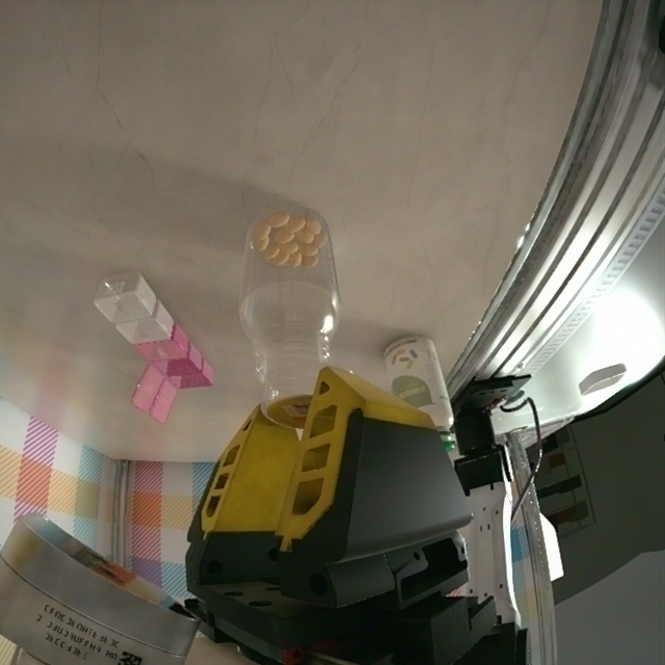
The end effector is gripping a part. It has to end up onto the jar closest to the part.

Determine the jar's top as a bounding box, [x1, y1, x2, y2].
[253, 353, 330, 389]

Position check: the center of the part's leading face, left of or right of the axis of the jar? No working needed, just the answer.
right

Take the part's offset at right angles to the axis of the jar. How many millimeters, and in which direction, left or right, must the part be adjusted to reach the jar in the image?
8 mm, left

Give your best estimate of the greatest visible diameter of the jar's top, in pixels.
77 px

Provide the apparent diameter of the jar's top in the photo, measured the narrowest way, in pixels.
35 px

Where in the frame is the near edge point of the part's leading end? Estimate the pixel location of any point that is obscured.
[311, 357]

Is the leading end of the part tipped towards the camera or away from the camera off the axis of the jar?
away

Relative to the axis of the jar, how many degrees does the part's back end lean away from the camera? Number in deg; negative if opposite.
-2

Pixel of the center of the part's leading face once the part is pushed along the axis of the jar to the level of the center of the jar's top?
[310, 369]

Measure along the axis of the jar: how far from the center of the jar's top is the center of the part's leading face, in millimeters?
6 mm

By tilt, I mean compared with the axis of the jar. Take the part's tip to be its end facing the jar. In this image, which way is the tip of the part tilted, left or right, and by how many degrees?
Right, 7 degrees

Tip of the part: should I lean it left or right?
Left.

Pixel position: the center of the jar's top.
[292, 373]

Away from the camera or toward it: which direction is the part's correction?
Away from the camera.

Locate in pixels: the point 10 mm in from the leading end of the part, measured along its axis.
[309, 403]

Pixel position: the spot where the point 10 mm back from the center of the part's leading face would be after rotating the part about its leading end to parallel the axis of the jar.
[313, 404]

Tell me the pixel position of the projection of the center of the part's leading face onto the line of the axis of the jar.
[293, 386]

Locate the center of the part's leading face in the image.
[311, 382]

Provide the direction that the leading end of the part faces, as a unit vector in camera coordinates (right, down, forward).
[0.03, -0.80, 0.59]
